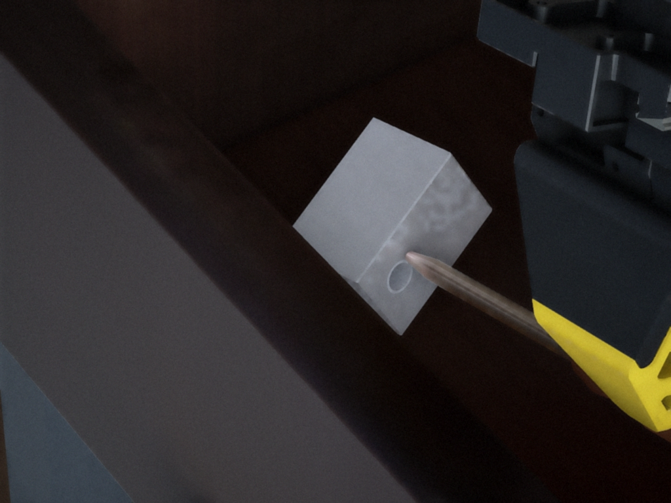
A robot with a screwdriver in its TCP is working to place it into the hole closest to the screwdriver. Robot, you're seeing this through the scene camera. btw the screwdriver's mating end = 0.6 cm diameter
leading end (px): x=409, y=256
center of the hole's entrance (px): x=399, y=276
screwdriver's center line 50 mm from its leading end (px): x=531, y=325
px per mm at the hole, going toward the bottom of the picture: 3.8
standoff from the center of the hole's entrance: 2 mm
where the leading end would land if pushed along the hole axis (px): x=405, y=254
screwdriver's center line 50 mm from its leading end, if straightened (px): x=550, y=326

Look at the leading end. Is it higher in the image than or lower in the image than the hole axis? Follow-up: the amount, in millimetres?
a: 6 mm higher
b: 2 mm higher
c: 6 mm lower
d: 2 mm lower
a

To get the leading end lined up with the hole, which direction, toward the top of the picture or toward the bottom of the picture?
down

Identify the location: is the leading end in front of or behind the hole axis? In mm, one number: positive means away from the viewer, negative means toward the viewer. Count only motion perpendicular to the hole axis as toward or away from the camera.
-2

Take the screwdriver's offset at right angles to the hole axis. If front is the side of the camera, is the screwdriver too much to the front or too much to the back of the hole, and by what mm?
Too much to the front, 2 mm.

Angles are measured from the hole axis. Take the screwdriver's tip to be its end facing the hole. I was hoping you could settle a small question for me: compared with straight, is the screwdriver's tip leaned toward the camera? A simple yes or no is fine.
No

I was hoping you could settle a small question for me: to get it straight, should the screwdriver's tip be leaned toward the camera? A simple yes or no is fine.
Yes
